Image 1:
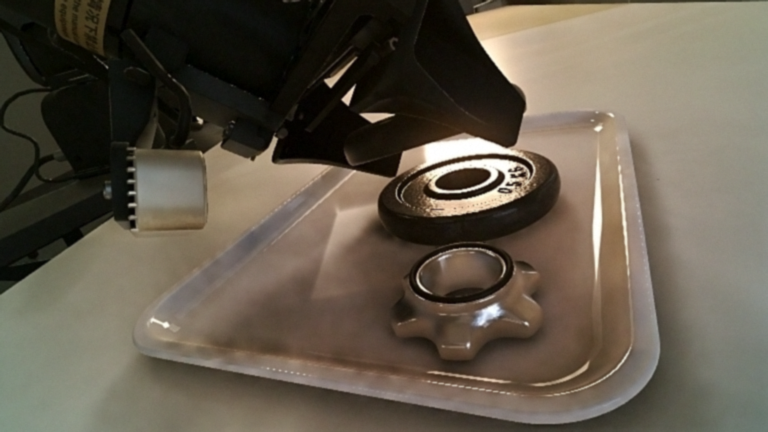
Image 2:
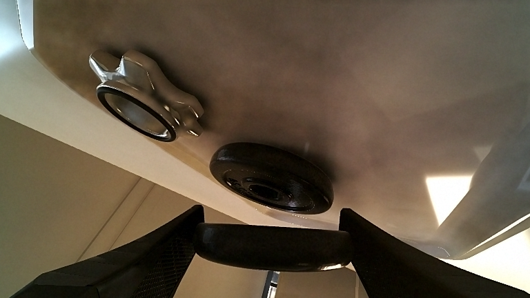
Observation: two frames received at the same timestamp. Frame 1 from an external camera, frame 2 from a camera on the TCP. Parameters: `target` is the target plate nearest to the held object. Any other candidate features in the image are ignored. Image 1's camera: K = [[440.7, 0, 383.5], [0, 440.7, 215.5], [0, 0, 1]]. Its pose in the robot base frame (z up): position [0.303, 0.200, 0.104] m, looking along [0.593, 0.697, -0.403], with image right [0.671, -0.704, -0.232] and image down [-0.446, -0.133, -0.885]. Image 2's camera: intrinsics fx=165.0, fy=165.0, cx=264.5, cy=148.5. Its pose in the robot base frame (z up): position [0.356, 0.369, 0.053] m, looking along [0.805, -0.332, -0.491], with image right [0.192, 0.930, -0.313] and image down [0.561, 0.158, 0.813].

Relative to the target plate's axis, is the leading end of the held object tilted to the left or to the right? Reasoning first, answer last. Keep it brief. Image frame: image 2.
Leading end at x=271, y=227
10 mm back along its center line: x=271, y=244
If it were straight, that would be at x=267, y=243
The difference has a component of 4.3 px to the right
At about 1.62 px/mm, that's 4.3 / 1.62 = 2.7 mm
Its back end leans asin(2.7 / 10) = 16° that way, so its leading end points to the left
Final answer: Left
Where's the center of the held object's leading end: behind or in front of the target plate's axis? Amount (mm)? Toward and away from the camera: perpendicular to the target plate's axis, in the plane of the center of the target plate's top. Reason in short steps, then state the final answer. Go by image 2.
Image 2: leading end at x=271, y=227, target plate at x=264, y=193
Image 1: leading end at x=436, y=140, target plate at x=463, y=177
Let g be the gap along the axis, d the offset away from image 2's camera, and s the offset to the right in image 2
s ≈ 11.4 mm
In image 2 it looks 18.6 mm out along the axis: 0.97 g + 0.26 d - 0.01 s = 18.6
In image 1 it looks -10.5 mm across the axis (right is positive): 0.79 d - 0.62 s = -10.5
Solving: g = 20.5 mm, d = -4.3 mm
Final answer: In front, 4.3 mm
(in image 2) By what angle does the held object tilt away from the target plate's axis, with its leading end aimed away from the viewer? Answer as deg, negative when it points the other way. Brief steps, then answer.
If it were straight, the held object would be seen about 84° from end-on
It's seen about 89° from end-on
Its back end leans 89 - 84 = 5° away from the viewer, so its leading end points toward the viewer
Final answer: -5
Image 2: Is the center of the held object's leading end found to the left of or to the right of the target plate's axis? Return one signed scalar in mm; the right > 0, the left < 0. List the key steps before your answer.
Leading end at x=271, y=227, target plate at x=264, y=193
Gap along the axis ≈ 20.5 mm
Pushed straight on, it lands at x=280, y=197
Its miss has a component of 15.6 px to the right
Scale that way ≈ 1.37 px/mm
Offset = 15.6 / 1.37 = 11.4 mm
Final answer: 11.4
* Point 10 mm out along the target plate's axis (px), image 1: x=460, y=159
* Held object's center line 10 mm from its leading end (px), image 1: x=430, y=121
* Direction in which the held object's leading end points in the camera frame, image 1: [0.29, 0.95, 0.14]
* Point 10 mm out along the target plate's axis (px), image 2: x=260, y=206
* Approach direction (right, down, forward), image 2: [0.31, -0.81, 0.49]
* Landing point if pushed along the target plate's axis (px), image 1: x=443, y=177
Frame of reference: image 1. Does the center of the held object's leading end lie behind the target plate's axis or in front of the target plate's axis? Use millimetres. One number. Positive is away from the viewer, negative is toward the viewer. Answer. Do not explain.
6.5
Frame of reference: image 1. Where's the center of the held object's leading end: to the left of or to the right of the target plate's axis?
Left
